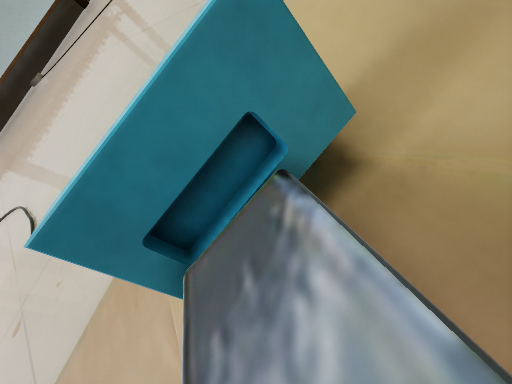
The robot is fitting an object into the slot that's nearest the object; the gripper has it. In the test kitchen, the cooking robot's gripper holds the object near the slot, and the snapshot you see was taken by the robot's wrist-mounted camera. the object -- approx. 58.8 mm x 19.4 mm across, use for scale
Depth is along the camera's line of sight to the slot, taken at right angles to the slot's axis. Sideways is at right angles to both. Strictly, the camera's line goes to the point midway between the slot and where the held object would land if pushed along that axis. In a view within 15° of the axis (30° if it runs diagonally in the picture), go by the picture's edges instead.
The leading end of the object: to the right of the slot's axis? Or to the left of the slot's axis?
Right
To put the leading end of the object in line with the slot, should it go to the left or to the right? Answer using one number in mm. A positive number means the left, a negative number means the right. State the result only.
1.6
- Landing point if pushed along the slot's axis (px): x=242, y=226
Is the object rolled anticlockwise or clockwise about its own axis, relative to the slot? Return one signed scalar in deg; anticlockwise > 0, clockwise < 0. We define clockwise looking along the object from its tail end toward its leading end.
1
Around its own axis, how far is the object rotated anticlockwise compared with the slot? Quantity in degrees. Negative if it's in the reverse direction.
1
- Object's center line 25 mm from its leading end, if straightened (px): x=271, y=272
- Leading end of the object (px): x=245, y=230
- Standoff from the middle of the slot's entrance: 3.8 mm
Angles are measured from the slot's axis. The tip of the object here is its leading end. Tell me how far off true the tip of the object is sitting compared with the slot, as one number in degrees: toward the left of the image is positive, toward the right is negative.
-7°
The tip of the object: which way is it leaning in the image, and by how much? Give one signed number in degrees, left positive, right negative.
-7°
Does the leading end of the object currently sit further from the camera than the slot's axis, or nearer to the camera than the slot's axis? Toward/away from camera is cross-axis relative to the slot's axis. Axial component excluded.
Further
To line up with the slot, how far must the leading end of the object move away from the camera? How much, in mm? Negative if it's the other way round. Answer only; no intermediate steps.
-18.8
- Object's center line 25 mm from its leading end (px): x=261, y=273
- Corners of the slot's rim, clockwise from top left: x=250, y=107, x=290, y=148, x=191, y=267, x=138, y=244
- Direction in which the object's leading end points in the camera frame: [-0.24, -0.40, 0.88]
